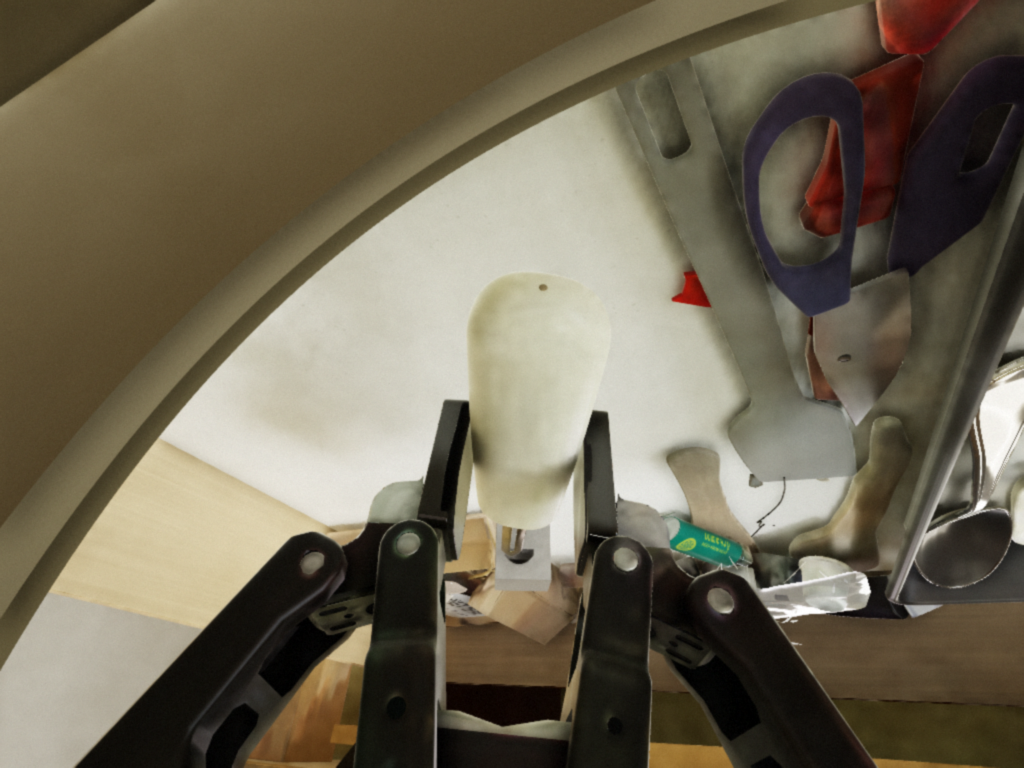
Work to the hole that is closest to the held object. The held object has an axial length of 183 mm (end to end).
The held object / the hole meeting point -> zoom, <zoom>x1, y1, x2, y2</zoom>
<zoom>450, 510, 550, 610</zoom>
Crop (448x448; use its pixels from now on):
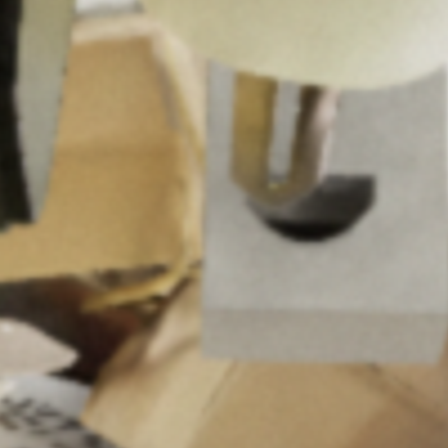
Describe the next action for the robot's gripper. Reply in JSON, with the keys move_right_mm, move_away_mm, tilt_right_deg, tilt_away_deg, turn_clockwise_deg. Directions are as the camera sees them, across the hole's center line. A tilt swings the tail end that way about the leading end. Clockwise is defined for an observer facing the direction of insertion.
{"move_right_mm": 3.8, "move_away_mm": 2.9, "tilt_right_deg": -1, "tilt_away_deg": 1, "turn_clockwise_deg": 0}
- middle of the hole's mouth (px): (309, 207)
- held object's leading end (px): (274, 205)
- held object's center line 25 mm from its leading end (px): (283, 136)
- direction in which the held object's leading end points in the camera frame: [-0.04, 0.55, 0.84]
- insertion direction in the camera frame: [-0.03, 0.57, 0.82]
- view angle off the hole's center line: 16 degrees
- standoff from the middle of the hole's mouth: 9.3 mm
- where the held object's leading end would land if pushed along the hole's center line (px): (271, 230)
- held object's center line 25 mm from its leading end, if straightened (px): (281, 130)
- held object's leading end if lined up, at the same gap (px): (313, 182)
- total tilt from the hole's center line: 1 degree
